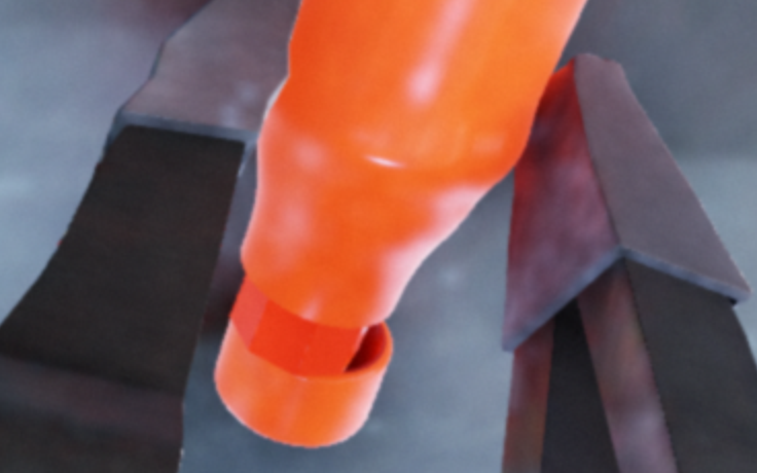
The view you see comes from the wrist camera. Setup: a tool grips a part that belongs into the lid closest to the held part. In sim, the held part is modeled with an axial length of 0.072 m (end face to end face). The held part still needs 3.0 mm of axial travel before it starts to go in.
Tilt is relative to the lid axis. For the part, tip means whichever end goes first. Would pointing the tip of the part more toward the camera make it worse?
Yes

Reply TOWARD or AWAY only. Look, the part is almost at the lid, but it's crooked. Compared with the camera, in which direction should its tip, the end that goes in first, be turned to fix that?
AWAY

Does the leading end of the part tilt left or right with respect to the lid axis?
left

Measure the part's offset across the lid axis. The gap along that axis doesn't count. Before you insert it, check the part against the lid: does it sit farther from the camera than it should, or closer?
Closer

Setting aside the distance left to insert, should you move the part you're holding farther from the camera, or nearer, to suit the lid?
Farther
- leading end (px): (293, 333)
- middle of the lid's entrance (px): (314, 323)
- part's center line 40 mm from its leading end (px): (417, 44)
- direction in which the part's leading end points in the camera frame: [-0.31, 0.77, 0.55]
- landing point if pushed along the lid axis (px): (287, 352)
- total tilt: 3.9°
